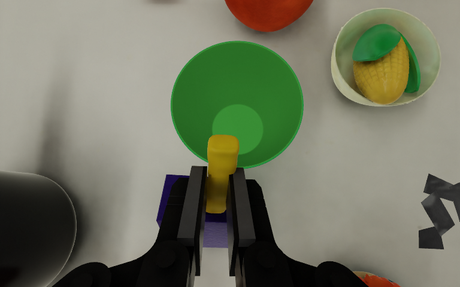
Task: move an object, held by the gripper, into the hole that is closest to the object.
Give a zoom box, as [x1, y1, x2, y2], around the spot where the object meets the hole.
[160, 140, 260, 240]
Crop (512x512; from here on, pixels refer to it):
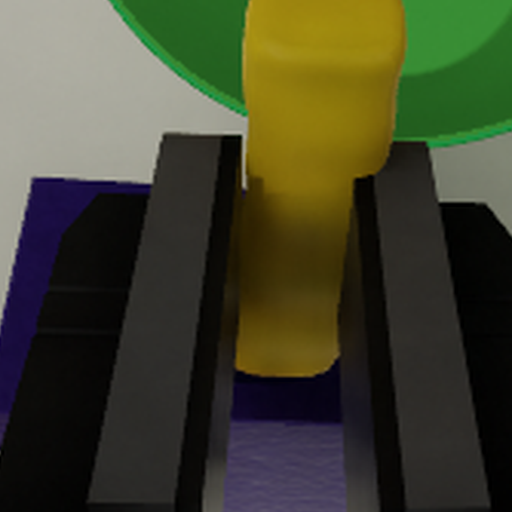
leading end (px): (280, 340)
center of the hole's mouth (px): (258, 336)
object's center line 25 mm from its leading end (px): (298, 212)
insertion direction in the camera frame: [-0.11, 0.63, 0.77]
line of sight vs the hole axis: 23°
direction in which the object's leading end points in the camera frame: [-0.12, 0.68, 0.72]
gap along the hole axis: 2.8 mm
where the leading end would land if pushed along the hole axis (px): (279, 351)

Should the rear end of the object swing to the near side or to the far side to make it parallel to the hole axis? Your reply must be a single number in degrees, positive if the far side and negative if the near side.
-4

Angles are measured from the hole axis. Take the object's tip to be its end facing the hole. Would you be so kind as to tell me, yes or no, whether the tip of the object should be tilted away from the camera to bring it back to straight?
Yes

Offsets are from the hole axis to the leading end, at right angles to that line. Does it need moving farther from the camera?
Yes.

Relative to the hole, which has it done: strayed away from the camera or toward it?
toward

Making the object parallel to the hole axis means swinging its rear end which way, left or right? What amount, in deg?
0°

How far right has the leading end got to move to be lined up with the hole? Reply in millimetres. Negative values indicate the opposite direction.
-2.4

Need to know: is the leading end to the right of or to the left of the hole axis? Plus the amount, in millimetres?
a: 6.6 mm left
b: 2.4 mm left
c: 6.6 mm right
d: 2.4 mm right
d
